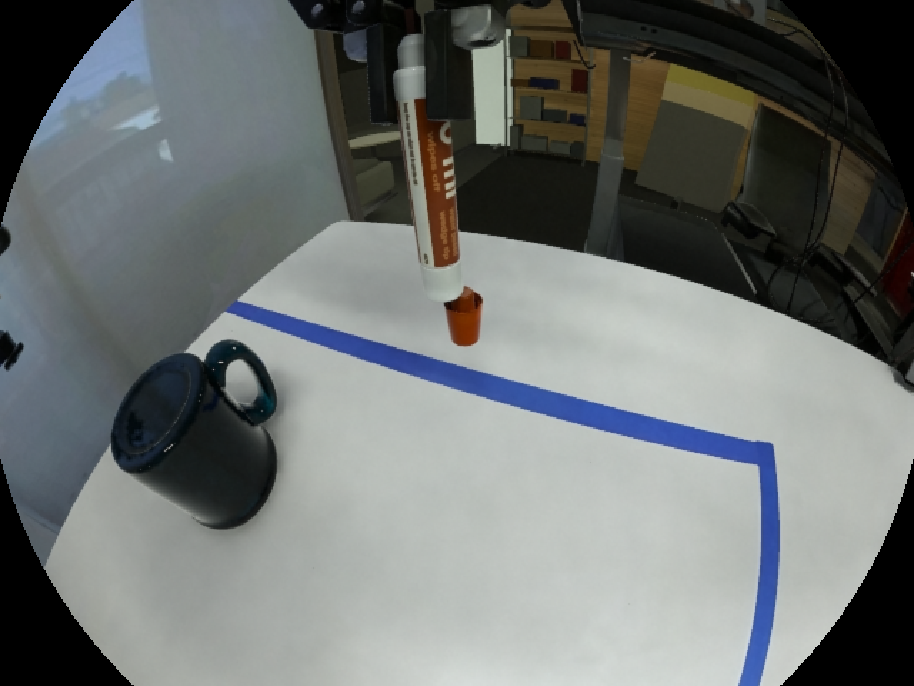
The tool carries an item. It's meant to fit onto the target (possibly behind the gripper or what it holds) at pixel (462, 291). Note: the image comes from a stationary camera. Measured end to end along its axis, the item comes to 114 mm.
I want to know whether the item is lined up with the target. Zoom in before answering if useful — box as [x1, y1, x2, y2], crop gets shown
[360, 170, 510, 320]
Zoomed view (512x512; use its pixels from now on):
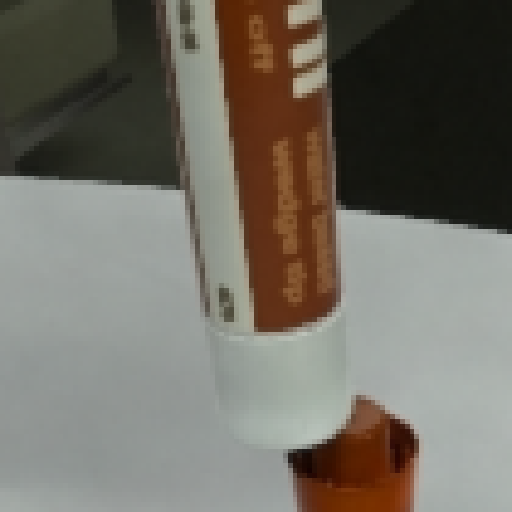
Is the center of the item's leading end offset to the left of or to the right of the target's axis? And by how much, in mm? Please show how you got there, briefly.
Lower end at [286, 411], target at [350, 415]
Gap along the axis ≈ 2.4 mm
Pushed straight on, it lands at [287, 425]
Its miss has a component of 63.6 px to the left
Scale that way ≈ 7.61 px/mm
Offset = 63.6 / 7.61 = 8.4 mm
Final answer: Left, 8.4 mm
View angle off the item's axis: 55°
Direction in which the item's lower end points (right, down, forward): [0.07, 0.71, 0.70]
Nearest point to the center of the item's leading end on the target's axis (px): [349, 400]
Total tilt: 1°
